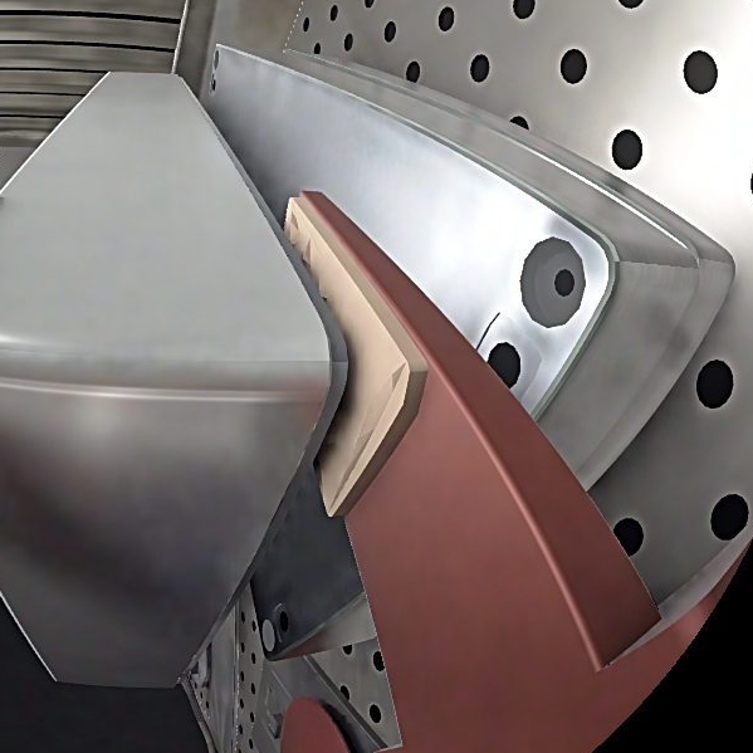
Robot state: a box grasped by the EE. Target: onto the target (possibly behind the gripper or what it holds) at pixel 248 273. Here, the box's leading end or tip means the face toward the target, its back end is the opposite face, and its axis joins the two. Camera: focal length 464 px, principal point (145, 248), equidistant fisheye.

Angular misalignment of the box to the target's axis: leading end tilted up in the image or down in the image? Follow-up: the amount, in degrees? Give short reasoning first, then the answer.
Leading end at (186, 309)
30 mm back along its center line: (111, 305)
If it were straight, that would be at (111, 305)
The difference has a component of 0.2 px down in the image
At about 2.51 px/mm, that's 0.2 / 2.51 = 0.1 mm
Its back end leans asin(0.1 / 30) = 0° that way
So: 0°
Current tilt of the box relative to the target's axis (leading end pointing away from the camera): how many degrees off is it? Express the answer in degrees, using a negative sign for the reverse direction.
-5
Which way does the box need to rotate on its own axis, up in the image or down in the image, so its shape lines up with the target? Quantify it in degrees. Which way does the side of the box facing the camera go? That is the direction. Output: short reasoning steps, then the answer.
Across its leading end, its midline runs from (170, 436) to (206, 111)
Matched to the target, that would run from (170, 432) to (206, 113)
So it's rolled about 2° up in the image
So: Down, 2°
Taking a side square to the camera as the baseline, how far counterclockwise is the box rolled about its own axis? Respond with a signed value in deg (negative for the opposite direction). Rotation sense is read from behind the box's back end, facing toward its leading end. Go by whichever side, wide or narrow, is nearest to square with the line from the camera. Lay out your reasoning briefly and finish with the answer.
Across its leading end, its midline runs from (170, 436) to (206, 111)
Square to the camera, that would run from (176, 493) to (191, 124)
So it's rolled about 34° clockwise
So: -34
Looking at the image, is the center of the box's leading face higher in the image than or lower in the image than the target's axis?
Lower
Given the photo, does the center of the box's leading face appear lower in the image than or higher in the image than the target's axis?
Lower
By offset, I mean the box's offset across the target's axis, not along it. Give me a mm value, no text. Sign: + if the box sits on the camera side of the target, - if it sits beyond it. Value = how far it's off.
-8.7
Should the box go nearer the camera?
Yes
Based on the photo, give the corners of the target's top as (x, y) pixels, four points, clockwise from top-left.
(215, 42), (632, 254), (264, 665), (182, 275)
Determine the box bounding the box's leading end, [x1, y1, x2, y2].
[164, 76, 356, 685]
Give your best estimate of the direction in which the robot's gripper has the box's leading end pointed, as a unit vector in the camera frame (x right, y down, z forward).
[1.00, 0.05, 0.02]
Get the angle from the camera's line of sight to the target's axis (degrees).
72°
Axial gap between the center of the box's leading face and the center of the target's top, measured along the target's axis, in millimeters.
22.5 mm
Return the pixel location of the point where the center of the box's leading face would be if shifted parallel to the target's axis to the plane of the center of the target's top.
(239, 310)
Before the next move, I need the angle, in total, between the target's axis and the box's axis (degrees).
5°
